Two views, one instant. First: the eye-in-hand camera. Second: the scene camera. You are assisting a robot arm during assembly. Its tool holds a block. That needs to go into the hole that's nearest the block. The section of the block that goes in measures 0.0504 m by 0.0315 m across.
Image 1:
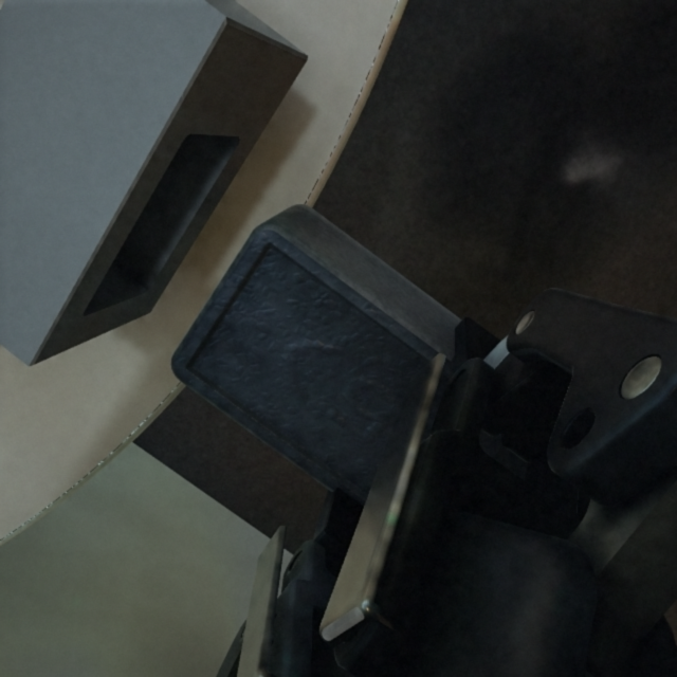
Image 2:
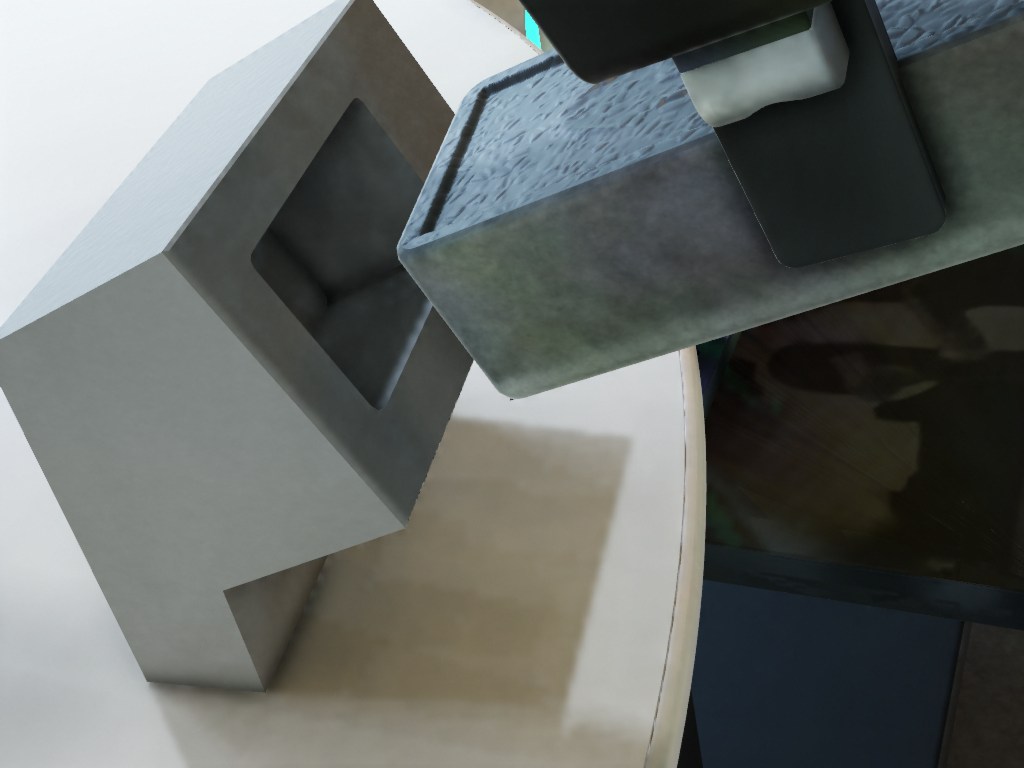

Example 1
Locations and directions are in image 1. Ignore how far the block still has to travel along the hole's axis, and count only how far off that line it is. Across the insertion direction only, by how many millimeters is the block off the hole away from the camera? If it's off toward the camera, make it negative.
+6.9 mm
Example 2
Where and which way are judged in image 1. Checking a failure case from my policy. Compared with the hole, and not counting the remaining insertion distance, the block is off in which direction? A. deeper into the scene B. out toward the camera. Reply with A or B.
A
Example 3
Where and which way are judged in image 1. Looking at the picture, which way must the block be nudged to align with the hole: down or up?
Up
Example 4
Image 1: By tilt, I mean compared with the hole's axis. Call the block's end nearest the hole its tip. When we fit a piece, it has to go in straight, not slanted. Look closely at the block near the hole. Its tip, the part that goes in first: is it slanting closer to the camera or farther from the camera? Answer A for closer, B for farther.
A
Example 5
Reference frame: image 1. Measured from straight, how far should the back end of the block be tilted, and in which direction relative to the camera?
4°, toward the camera
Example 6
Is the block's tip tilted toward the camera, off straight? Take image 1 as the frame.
Yes.
